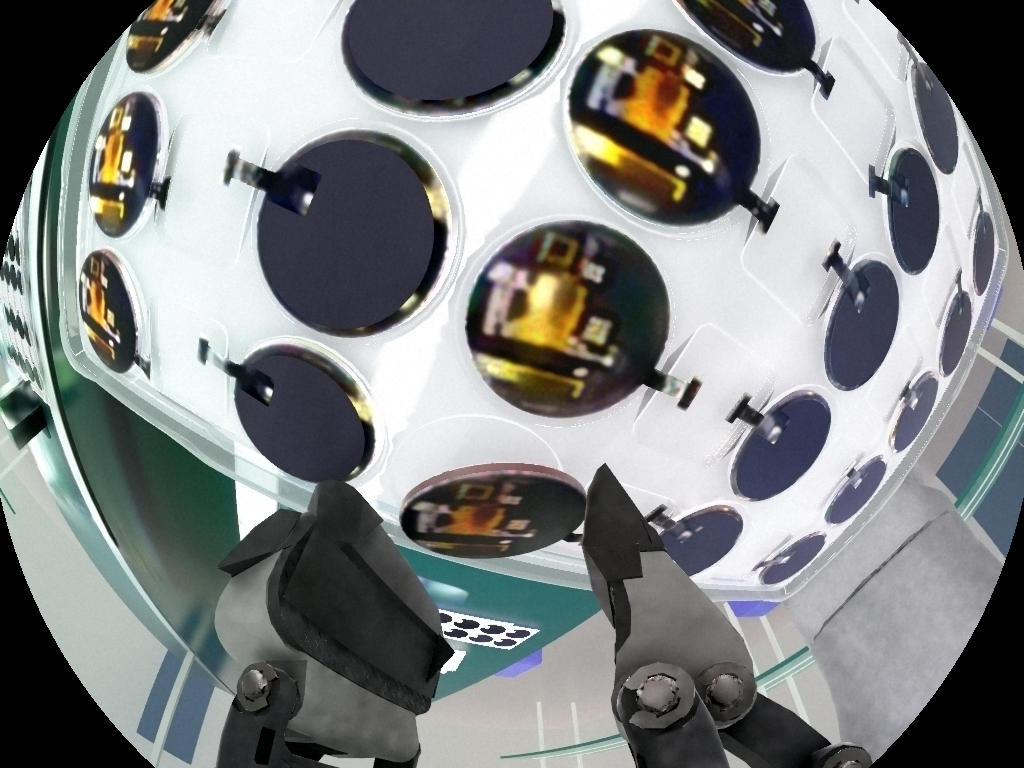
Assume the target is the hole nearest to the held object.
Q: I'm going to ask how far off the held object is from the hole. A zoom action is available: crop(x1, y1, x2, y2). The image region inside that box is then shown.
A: crop(250, 280, 690, 720)
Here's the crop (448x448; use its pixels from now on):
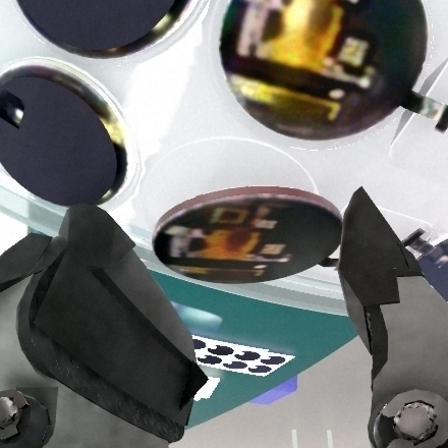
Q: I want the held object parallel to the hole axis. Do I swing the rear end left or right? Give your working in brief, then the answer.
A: Leading end at (248, 239)
10 mm back along its center line: (252, 277)
If it were straight, that would be at (248, 272)
The difference has a component of 4.8 px right
At about 4.48 px/mm, that's 4.8 / 4.48 = 1.1 mm
Its rear end leans asin(1.1 / 10) = 6° that way, so its leading end points left
Answer: left
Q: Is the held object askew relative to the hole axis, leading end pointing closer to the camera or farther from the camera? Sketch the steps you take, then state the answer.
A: Leading end at (248, 239)
10 mm back along its center line: (252, 277)
If it were straight, that would be at (248, 272)
The difference has a component of 6.0 px farther from the camera
At about 2.55 px/mm, that's 6.0 / 2.55 = 2.4 mm
Its rear end leans asin(2.4 / 10) = 14° that way, so its leading end points closer to the camera
Answer: closer
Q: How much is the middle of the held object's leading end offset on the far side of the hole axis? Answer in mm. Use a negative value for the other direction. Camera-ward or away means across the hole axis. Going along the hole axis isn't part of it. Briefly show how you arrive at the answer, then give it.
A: Leading end at (248, 239), hole at (229, 214)
Gap along the axis ≈ 12.2 mm
Pushed straight in, it lands at (249, 205)
Its miss has a component of 10.5 px closer to the camera
Scale that way ≈ 2.65 px/mm
Offset = 10.5 / 2.65 = 4.0 mm
Answer: -4.0
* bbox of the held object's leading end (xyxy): [153, 183, 342, 274]
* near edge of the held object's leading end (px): (256, 183)
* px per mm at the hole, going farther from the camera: 2.6
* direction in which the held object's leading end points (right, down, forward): [-0.12, -0.66, 0.74]
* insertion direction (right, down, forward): [-0.03, -0.47, 0.88]
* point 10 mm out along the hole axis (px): (228, 242)
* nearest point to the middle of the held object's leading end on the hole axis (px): (227, 248)
